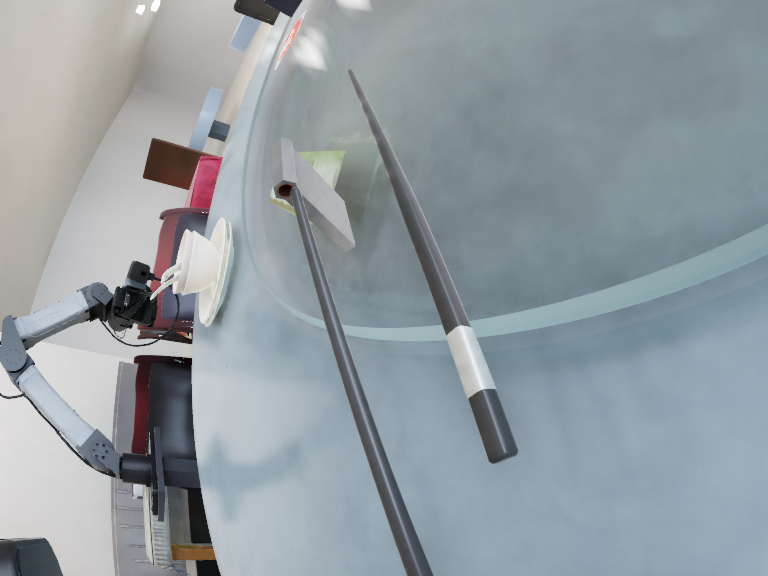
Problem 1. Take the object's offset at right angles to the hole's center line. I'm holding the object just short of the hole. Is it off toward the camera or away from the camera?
It's off toward the camera.

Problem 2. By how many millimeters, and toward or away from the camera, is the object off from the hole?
0.9 mm toward the camera.

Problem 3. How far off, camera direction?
0.9 mm too close to the camera.

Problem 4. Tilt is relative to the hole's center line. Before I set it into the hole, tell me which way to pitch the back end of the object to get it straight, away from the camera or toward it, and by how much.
Toward the camera by 10°

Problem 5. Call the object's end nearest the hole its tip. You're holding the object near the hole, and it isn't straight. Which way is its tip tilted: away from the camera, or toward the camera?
toward

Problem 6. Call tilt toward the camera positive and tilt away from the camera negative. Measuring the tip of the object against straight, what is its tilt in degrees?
+10°

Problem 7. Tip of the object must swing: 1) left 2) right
2

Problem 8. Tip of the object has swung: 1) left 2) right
1

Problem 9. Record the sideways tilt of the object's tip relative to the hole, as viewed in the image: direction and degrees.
Left, 7°

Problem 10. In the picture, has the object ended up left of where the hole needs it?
No

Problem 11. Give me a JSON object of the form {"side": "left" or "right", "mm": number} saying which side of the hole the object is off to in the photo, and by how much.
{"side": "right", "mm": 3.8}

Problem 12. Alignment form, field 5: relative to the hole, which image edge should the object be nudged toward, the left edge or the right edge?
Left edge
